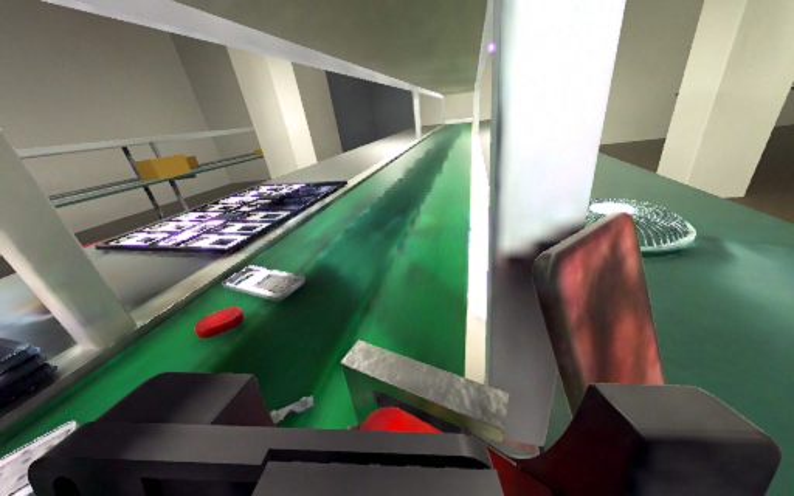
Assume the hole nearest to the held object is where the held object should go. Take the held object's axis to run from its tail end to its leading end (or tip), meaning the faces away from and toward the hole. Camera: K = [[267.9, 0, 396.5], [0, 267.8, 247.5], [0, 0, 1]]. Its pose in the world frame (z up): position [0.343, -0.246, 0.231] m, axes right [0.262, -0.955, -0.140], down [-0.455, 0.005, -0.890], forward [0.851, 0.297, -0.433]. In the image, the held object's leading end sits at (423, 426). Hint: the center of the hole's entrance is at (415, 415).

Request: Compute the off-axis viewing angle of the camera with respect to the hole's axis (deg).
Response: 64
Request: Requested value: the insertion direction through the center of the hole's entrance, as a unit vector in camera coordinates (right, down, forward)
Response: [0.46, -0.45, 0.77]
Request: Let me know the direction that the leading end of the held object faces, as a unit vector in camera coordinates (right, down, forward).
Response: [0.47, -0.44, 0.77]
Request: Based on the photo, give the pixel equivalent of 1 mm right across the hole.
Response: 1.8
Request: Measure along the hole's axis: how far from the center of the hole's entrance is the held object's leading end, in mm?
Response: 9 mm
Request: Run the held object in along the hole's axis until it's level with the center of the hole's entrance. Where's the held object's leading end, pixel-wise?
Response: (429, 411)
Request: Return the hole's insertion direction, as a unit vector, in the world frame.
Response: [0.98, -0.21, 0.00]
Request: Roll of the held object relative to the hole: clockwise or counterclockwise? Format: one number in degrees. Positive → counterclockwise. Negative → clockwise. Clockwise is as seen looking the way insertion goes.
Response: -8
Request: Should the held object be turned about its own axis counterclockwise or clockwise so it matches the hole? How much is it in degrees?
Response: 8° counterclockwise
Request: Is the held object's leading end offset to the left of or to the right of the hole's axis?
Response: Right
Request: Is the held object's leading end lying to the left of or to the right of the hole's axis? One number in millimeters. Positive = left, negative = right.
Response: -6
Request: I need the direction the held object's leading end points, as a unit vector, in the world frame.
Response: [0.97, -0.22, -0.01]
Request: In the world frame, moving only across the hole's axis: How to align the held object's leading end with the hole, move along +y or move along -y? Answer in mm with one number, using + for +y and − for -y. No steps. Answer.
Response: 9
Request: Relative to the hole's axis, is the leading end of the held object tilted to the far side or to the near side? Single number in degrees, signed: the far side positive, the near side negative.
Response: 0
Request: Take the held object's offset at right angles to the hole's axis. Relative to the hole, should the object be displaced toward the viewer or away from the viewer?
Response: Away from the viewer
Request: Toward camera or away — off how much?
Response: 12 mm toward the camera.
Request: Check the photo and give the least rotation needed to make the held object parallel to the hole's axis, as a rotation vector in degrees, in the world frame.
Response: [0, 0, 1]
